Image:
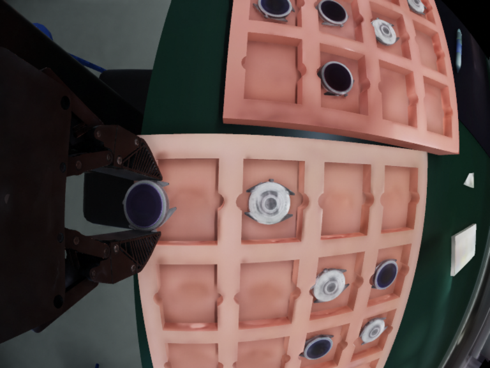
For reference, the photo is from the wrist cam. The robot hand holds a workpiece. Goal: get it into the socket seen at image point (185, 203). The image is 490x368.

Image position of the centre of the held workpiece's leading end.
(149, 205)

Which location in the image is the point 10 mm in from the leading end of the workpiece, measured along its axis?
(143, 205)

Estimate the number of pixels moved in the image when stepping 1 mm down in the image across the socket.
1.1

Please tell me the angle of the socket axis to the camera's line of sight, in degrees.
10.4 degrees

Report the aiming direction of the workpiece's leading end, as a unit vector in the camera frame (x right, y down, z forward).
[0.11, 0.11, 0.99]

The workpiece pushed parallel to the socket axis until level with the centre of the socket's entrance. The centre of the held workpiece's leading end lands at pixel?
(153, 203)

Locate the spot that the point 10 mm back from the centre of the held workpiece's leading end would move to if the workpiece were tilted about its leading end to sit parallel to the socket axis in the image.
(146, 207)

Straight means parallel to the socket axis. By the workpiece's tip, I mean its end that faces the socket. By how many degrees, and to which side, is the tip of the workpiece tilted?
14.0° to the right

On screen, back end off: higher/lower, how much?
Higher, 9.6°

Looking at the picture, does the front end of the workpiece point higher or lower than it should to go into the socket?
lower

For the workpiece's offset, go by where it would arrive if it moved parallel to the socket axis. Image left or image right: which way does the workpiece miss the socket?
Image left

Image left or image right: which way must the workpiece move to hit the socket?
Image right
